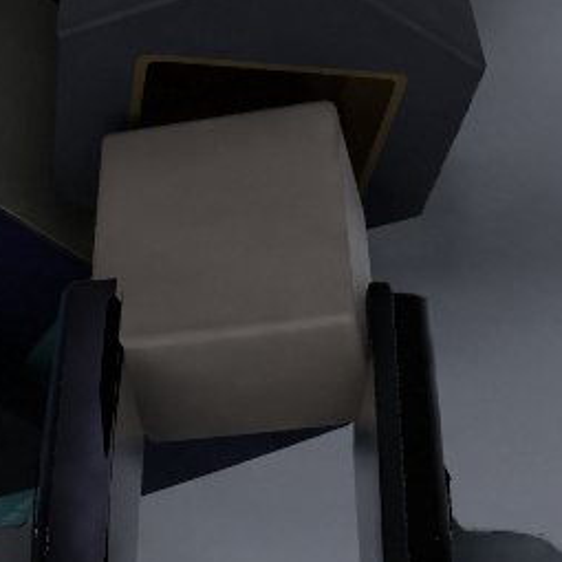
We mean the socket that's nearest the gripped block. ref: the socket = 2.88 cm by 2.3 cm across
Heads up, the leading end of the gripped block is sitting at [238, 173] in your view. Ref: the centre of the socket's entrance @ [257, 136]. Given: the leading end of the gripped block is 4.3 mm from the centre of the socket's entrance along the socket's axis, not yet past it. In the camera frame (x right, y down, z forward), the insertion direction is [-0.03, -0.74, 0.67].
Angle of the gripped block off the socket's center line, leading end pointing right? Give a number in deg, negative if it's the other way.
3
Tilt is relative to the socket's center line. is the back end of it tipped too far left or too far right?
left
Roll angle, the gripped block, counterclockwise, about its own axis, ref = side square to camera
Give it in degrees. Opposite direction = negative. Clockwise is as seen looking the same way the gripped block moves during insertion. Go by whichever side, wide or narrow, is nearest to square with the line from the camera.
15
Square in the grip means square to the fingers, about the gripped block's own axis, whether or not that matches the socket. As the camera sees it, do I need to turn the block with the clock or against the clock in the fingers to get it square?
with
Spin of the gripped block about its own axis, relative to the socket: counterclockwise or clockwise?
counterclockwise
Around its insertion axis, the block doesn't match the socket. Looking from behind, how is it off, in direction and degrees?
Counter-clockwise by 23°
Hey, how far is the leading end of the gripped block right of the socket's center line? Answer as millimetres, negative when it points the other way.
-2.6
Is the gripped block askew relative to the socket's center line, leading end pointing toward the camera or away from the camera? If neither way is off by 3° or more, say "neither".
neither
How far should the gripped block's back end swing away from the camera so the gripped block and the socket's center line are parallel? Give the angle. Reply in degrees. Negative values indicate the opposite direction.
1
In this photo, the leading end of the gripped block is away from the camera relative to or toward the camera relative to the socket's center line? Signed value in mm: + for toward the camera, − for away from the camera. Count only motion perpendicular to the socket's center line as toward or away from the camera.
-1.6
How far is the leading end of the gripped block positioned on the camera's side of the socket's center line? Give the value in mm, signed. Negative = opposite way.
-1.6
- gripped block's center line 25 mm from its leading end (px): [234, 357]
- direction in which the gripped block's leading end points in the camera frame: [0.02, -0.73, 0.68]
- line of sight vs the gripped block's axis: 51°
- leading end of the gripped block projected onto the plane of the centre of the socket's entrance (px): [236, 145]
